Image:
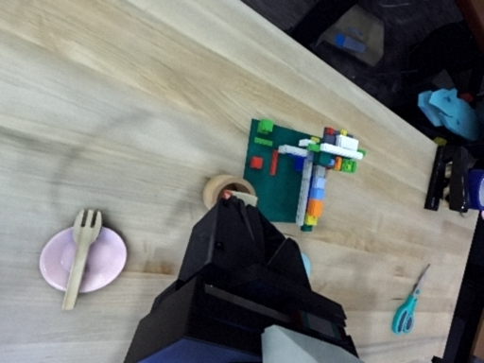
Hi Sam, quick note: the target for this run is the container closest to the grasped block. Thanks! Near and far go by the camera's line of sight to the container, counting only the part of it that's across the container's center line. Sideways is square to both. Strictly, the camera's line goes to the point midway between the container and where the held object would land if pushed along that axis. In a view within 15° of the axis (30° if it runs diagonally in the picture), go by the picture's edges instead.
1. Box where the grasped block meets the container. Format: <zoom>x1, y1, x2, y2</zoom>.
<zoom>180, 160, 280, 260</zoom>
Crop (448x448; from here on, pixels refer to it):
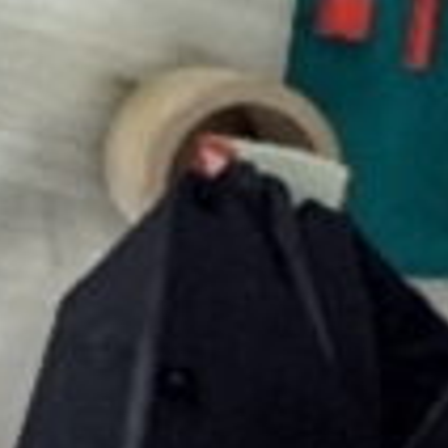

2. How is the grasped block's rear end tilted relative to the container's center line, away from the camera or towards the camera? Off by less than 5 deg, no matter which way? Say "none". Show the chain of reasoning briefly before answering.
If it were straight, the grasped block would be seen about 22° from end-on
It's seen about 22° from end-on
Its rear end leans 22 - 22 = 0°
So: none

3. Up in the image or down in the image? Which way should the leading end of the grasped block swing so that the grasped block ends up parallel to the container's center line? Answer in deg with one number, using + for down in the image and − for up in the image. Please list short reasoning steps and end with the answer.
Leading end at (242, 194)
10 mm back along its center line: (255, 202)
If it were straight, that would be at (255, 202)
The difference has a component of 0.0 px up in the image
At about 3.92 px/mm, that's 0.0 / 3.92 = 0.0 mm
Its rear end leans asin(0.0 / 10) = 0° that way
So: 0

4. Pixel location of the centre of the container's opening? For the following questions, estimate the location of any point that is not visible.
(247, 185)

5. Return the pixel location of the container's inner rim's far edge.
(311, 221)

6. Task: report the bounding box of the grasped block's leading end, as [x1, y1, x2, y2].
[178, 132, 303, 253]

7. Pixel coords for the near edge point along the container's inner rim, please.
(178, 146)

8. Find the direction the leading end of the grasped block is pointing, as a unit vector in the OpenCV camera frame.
[-0.37, -0.08, 0.93]

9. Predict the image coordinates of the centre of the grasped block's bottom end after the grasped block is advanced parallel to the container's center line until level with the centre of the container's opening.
(240, 193)
